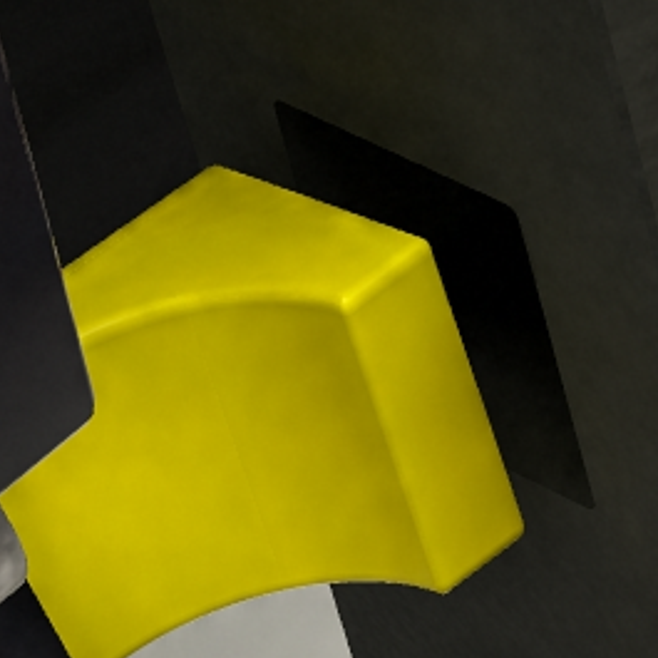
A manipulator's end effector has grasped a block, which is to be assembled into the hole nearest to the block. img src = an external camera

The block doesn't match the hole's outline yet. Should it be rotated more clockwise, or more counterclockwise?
It should be rotated more clockwise.
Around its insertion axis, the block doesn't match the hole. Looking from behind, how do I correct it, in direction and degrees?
Clockwise by 5°
